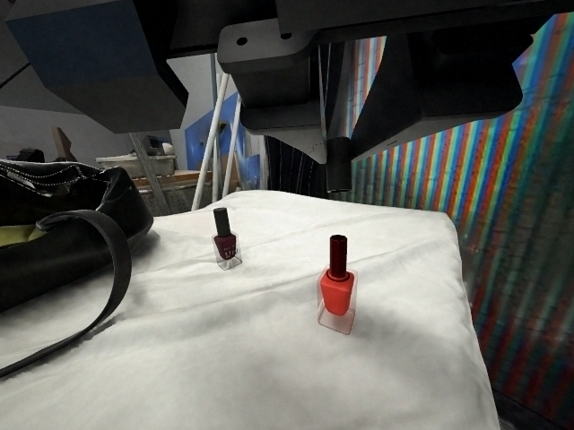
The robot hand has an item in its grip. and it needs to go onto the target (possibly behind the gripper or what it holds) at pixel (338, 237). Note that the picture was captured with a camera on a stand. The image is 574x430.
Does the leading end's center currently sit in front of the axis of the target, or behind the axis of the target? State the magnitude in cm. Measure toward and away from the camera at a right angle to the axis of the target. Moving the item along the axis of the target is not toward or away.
0.1 cm behind

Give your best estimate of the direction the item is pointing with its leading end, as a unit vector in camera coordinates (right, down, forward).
[0.04, 1.00, 0.00]

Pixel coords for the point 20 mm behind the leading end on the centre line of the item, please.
[338, 162]

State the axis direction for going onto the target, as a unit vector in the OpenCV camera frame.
[0.07, 0.95, 0.30]

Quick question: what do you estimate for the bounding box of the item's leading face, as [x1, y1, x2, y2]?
[327, 189, 352, 192]

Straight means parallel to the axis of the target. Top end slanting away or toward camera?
away

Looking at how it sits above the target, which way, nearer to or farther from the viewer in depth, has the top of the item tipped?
Away from the viewer

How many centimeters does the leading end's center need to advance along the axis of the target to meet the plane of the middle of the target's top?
3.5 cm

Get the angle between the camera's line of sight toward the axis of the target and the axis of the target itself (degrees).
65
